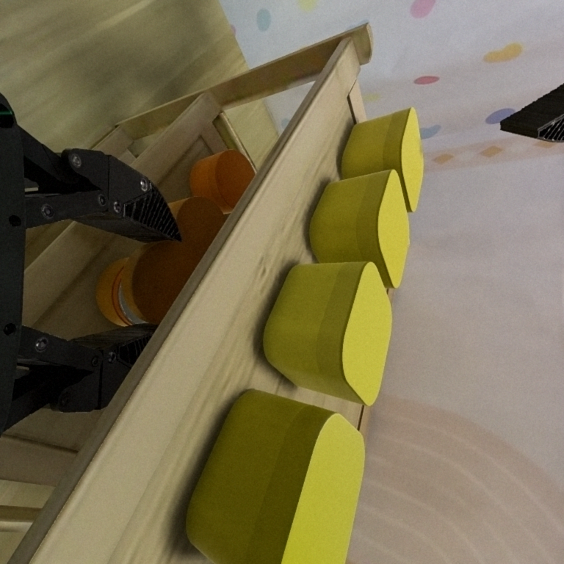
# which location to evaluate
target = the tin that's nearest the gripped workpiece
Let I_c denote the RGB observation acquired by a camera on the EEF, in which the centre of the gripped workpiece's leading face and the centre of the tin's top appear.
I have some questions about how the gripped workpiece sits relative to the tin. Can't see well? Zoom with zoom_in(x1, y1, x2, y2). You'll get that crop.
zoom_in(70, 210, 230, 370)
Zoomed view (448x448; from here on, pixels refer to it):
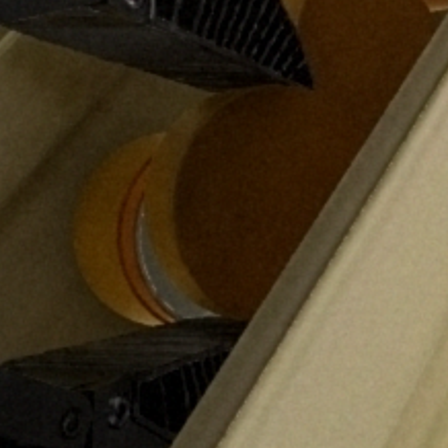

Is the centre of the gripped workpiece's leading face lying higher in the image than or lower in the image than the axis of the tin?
Higher

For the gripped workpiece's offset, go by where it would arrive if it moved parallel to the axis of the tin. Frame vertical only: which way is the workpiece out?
Toward the top

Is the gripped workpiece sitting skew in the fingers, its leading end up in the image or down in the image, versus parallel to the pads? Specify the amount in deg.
0.3° down

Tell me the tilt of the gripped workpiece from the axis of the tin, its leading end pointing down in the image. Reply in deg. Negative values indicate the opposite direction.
0.8

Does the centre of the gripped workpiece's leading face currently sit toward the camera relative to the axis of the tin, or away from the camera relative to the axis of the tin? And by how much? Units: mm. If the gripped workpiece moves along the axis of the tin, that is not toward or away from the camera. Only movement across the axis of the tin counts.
7 mm toward

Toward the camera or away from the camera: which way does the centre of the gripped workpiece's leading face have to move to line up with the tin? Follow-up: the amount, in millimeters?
7 mm away

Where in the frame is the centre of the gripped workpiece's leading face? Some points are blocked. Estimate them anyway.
(261, 203)

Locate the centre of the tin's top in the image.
(242, 233)

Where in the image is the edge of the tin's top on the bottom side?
(235, 337)

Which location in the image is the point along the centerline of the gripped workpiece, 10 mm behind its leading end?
(289, 204)

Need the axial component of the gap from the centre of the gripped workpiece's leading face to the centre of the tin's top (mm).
18

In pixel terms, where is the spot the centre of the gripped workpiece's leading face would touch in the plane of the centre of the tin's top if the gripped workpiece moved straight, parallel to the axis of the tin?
(217, 202)

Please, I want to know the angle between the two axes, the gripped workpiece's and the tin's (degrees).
0.9
